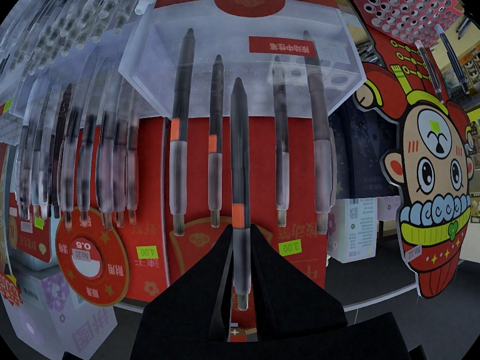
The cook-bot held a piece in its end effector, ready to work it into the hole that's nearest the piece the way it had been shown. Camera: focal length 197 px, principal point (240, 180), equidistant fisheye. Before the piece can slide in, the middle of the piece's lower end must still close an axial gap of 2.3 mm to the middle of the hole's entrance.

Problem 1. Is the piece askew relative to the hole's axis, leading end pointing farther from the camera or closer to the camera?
closer
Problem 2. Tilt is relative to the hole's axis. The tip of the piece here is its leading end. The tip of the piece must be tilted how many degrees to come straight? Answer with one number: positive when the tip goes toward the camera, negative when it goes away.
-3°
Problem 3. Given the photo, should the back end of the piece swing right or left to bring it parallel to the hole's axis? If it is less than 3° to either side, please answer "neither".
neither
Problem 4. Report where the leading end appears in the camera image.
(238, 78)
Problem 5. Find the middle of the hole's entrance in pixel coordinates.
(237, 73)
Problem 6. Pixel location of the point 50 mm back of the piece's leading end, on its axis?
(239, 155)
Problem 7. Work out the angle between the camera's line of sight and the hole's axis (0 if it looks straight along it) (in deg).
53°
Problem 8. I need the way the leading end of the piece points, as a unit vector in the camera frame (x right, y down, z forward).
[-0.02, -1.00, 0.05]
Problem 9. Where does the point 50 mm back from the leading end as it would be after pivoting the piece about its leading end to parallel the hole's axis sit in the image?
(239, 154)
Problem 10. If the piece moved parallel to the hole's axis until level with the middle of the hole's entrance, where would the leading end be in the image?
(238, 75)
